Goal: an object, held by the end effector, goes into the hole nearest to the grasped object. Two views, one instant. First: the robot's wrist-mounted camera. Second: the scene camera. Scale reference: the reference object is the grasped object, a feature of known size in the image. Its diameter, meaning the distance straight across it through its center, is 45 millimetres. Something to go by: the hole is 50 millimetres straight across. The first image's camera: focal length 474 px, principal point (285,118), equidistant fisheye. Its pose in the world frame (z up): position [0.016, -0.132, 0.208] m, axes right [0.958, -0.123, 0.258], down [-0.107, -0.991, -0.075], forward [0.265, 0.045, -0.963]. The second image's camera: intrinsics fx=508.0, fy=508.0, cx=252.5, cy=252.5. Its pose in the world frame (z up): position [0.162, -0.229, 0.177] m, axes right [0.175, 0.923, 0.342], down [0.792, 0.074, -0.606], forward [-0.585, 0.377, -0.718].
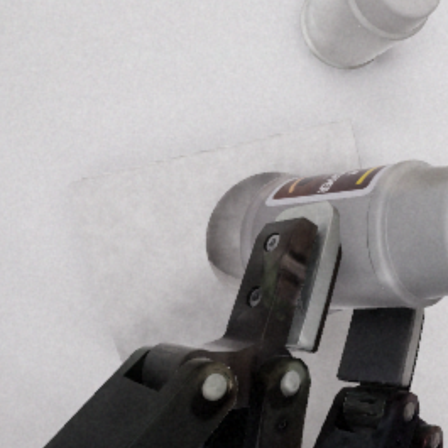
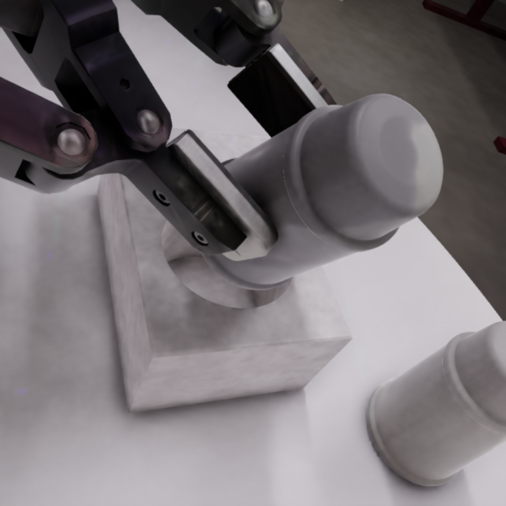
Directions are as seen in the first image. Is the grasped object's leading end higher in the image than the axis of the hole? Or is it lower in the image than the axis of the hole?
higher

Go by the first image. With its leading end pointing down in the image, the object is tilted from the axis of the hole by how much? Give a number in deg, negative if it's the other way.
9

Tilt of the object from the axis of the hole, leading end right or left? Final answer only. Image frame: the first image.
left

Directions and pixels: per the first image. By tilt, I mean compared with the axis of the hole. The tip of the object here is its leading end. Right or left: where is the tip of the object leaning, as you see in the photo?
left
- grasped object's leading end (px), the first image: (294,243)
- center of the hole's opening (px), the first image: (274,240)
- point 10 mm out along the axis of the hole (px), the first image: (281,245)
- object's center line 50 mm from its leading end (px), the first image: (422,237)
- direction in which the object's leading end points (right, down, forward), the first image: [-0.63, 0.22, 0.74]
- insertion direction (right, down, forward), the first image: [-0.26, 0.08, 0.96]
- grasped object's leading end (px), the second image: (251,224)
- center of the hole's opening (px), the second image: (230,249)
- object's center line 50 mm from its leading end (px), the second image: (346,176)
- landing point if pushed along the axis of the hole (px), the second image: (235,255)
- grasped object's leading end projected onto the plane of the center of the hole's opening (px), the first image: (281,235)

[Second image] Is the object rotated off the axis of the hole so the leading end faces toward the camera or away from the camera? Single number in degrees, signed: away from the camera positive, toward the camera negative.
20
